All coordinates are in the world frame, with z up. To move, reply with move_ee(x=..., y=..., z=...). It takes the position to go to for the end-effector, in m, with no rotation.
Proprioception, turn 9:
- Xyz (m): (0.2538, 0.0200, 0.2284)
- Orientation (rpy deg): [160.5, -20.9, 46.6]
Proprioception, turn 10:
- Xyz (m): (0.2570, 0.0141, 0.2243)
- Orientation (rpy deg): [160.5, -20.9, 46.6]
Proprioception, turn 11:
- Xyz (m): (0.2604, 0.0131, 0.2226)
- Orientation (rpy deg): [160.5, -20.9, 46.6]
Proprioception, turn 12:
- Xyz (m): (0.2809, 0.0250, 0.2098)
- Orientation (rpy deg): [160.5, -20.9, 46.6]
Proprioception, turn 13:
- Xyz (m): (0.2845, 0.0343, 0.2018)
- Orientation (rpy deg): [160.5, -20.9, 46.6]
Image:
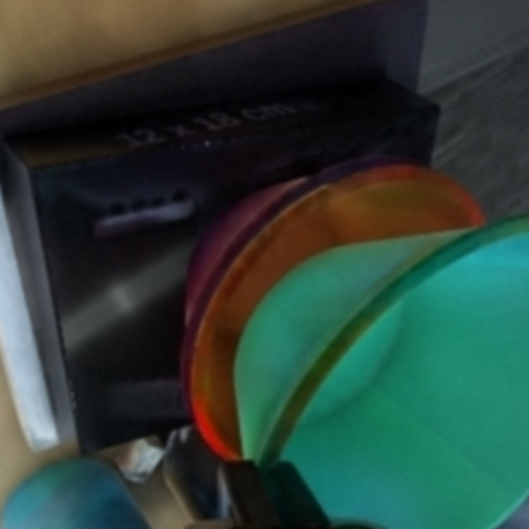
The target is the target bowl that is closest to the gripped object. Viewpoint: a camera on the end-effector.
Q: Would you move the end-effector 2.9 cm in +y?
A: move_ee(x=0.2845, y=0.0633, z=0.2018)
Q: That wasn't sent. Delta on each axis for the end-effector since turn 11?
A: (0.0241, 0.0212, -0.0208)
